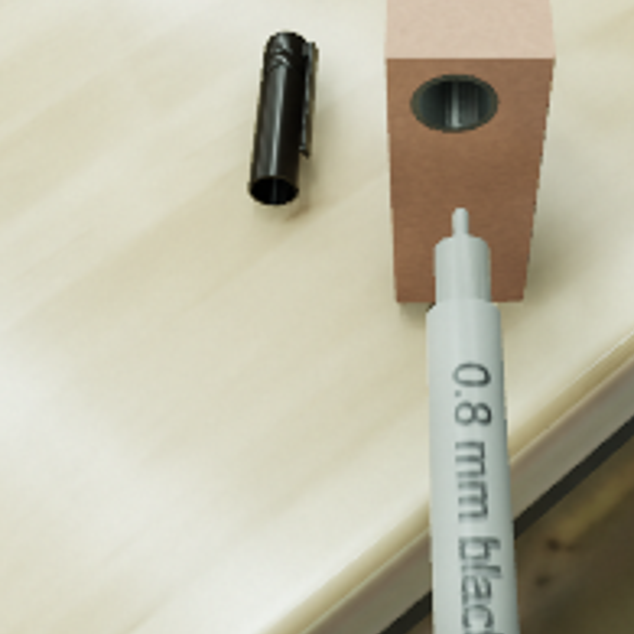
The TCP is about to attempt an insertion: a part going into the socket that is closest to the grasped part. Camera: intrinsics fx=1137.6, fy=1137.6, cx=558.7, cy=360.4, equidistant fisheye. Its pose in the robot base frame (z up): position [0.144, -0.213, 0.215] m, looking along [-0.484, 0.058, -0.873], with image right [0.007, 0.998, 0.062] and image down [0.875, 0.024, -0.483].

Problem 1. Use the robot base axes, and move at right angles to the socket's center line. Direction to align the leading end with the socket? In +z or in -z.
+z

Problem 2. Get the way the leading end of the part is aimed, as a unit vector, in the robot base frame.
[-1.00, -0.06, 0.01]

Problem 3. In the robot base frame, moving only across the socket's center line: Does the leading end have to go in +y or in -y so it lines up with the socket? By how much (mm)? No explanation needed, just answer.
0.5 mm -y

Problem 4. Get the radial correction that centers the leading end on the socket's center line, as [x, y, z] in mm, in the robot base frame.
[0.0, -0.5, 2.0]

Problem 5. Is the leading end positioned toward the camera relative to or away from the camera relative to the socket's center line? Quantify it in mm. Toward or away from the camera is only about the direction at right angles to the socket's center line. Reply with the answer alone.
2.0 mm away

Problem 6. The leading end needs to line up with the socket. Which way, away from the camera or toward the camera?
Toward
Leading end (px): [460, 209]
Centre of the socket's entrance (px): [454, 104]
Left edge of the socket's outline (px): [418, 105]
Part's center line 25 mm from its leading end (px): [465, 341]
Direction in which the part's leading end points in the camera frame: [-0.07, -0.88, 0.47]
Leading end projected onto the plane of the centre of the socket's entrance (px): [457, 111]
